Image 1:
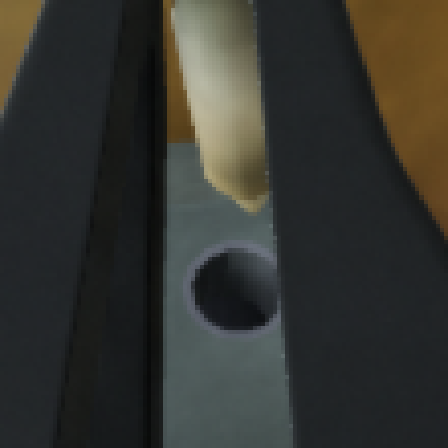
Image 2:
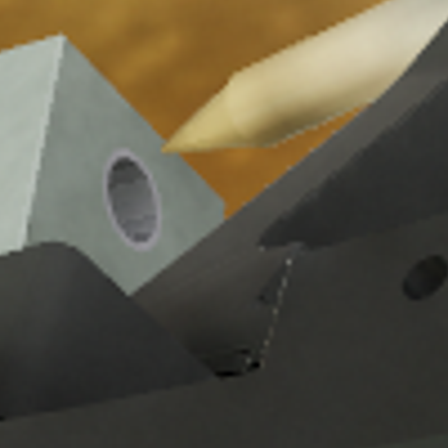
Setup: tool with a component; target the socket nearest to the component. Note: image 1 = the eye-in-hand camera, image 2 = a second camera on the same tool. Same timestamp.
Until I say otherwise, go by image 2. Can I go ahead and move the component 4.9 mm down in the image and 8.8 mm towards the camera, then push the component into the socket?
Not yet. Swing the component's back end 8° down in the image and 2° away from the camera, pivoting on its leading end. Then make that move, and slide it straight in.
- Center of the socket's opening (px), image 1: [238, 289]
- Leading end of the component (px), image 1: [254, 209]
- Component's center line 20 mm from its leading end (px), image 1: [241, 133]
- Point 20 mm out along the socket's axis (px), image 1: [250, 231]
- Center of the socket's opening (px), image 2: [132, 200]
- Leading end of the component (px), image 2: [164, 150]
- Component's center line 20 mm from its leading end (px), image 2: [299, 88]
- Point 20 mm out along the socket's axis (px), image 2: [283, 162]
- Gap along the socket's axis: 0.8 mm
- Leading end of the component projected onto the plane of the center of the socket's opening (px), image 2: [158, 151]
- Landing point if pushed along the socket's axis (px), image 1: [254, 211]
